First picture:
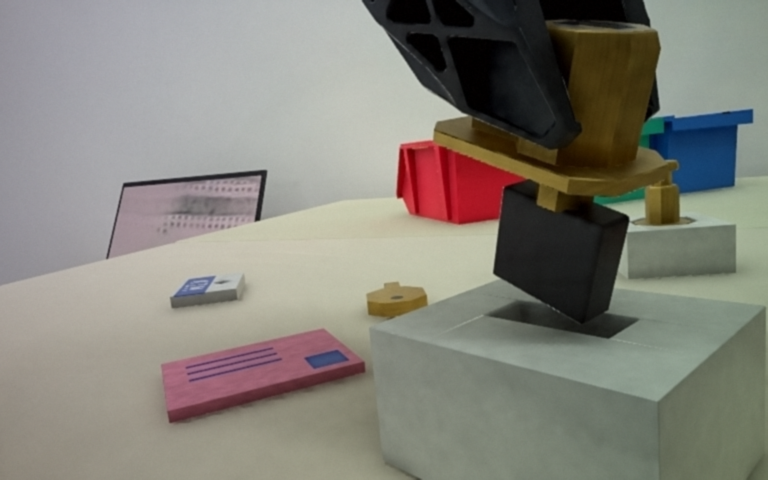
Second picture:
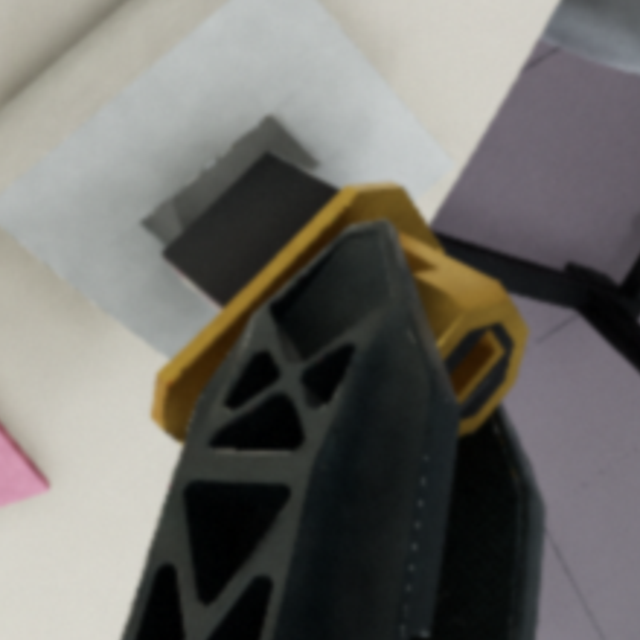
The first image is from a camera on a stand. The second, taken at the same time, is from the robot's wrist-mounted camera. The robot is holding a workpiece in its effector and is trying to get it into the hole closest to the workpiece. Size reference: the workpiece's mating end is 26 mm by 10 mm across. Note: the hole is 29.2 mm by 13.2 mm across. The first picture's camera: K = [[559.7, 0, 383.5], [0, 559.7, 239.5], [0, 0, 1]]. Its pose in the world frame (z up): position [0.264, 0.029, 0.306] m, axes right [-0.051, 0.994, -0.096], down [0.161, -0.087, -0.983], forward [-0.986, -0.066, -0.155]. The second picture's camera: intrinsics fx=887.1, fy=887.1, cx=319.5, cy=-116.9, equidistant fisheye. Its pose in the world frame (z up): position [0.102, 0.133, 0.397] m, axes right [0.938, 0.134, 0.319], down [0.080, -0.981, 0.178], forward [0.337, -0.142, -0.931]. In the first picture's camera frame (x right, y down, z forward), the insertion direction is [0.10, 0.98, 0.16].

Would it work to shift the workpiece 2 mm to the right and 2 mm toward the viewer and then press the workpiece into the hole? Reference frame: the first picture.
Not yet. Swing the workpiece's back end 11° to the left and 16° away from the viewer, pivoting on its leading end. Turn it 7° anticlockwise, as seen from its back end. Then make that move, and push it straight in.
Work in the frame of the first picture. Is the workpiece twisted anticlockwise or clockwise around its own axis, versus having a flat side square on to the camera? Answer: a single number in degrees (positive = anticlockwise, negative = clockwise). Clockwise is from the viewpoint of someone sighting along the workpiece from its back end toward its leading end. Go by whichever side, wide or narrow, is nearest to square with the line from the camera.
-34
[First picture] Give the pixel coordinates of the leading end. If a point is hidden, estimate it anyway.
(546,292)
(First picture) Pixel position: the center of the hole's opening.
(557,316)
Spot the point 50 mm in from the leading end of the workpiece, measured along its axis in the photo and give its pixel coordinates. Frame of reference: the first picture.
(586,65)
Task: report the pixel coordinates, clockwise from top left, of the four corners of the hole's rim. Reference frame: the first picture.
(484,315), (518,300), (638,318), (608,337)
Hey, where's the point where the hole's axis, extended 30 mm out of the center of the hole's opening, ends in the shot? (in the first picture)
(551,183)
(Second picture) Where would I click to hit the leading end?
(227,217)
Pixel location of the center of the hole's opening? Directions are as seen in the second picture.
(232,193)
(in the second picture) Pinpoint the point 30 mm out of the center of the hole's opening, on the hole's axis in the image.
(282,292)
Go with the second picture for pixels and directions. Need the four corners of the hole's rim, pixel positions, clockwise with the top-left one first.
(142,223), (273,112), (321,162), (194,268)
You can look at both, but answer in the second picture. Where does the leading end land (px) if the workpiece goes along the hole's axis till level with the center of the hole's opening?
(220,202)
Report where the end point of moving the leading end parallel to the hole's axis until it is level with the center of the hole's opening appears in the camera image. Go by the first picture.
(547,314)
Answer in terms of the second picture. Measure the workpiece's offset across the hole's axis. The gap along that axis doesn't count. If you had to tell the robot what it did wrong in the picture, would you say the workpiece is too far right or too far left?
I'd say it's too far left.
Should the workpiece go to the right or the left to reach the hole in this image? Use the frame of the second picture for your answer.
The right
